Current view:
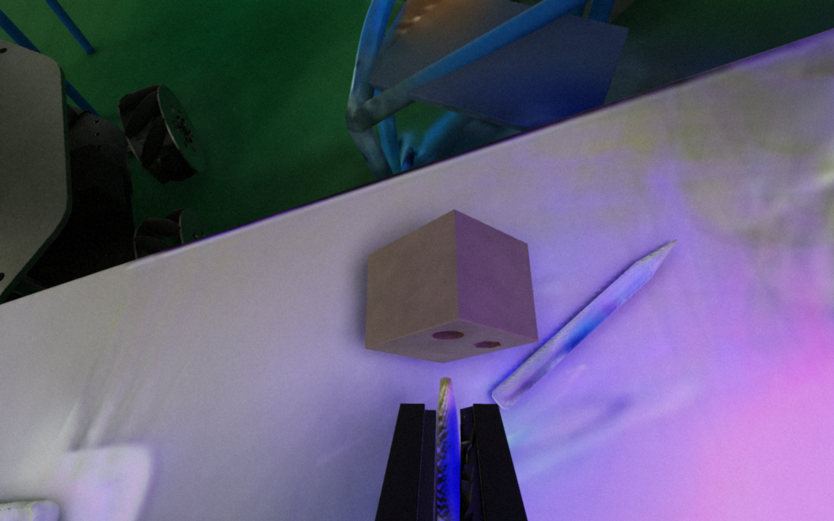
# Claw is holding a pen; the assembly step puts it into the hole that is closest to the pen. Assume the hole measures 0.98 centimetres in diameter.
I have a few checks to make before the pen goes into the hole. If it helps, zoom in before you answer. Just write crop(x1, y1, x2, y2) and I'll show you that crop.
crop(350, 280, 580, 510)
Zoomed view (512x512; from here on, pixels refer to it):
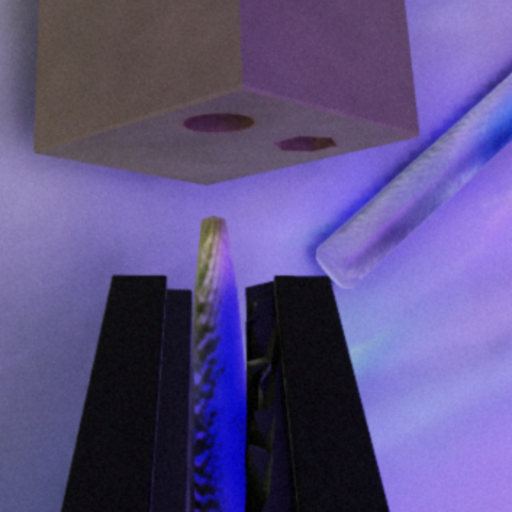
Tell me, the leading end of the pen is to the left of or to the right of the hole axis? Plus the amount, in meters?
0.0011 m left
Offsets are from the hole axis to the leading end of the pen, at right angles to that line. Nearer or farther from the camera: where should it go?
farther
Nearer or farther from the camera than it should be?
nearer
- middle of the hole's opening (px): [218, 123]
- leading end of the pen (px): [213, 215]
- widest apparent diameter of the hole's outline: 71 px
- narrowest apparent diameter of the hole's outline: 19 px
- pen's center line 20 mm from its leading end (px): [218, 379]
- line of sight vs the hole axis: 75°
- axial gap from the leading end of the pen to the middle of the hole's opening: 0.0128 m
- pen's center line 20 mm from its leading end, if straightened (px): [218, 378]
